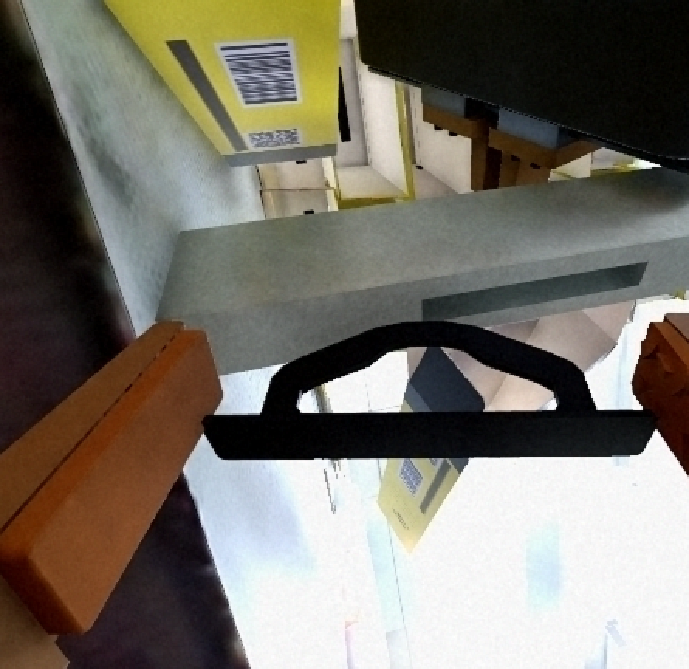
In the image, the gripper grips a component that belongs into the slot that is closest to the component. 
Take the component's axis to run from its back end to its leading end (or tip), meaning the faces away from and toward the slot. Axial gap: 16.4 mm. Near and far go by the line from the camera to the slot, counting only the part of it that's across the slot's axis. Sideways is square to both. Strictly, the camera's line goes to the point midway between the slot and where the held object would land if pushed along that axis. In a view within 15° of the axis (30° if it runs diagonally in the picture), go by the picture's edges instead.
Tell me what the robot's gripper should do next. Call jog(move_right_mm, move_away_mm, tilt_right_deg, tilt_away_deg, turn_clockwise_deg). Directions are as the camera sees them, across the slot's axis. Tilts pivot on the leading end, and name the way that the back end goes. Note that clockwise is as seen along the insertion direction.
jog(22.8, 24.3, 12, 7, 0)
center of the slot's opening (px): x=537, y=292
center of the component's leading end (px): x=425, y=324
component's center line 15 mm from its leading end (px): x=426, y=387
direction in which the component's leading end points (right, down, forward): [0.00, -0.68, 0.73]
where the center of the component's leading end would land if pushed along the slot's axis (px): x=405, y=272
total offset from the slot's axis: 33 mm
